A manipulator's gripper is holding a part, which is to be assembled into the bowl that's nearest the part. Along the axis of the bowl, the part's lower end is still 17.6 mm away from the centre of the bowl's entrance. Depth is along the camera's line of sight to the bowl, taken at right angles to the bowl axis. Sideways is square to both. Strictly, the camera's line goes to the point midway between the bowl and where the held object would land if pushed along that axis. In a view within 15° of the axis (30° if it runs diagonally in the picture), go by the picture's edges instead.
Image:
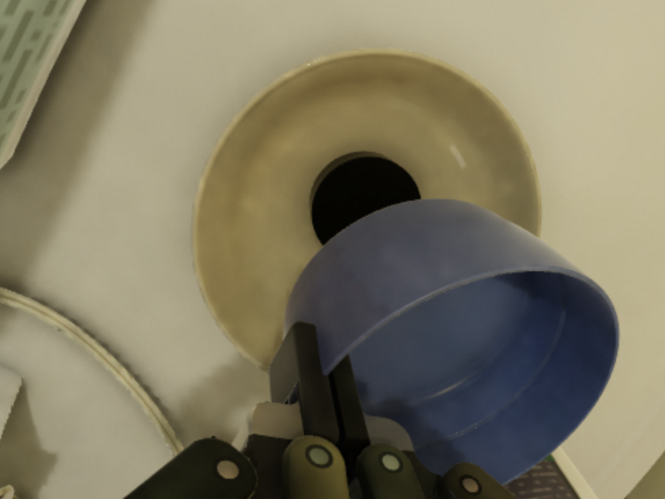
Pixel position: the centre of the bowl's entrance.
(378, 240)
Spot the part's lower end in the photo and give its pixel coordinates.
(413, 312)
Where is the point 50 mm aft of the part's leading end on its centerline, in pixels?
(472, 409)
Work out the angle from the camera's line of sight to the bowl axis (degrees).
23.1°
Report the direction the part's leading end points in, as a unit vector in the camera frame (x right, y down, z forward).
[-0.33, -0.35, 0.88]
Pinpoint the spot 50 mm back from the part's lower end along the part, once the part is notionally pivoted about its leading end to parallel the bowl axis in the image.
(460, 389)
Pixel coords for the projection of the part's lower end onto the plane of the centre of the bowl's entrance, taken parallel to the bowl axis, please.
(400, 292)
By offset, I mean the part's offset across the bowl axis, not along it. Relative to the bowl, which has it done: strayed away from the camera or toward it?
away
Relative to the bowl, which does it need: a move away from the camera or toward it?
toward
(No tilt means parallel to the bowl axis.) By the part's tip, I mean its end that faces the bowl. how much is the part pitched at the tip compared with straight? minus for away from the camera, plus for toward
+11.9°
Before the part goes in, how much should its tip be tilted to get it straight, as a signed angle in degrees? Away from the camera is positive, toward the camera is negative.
+11.9°
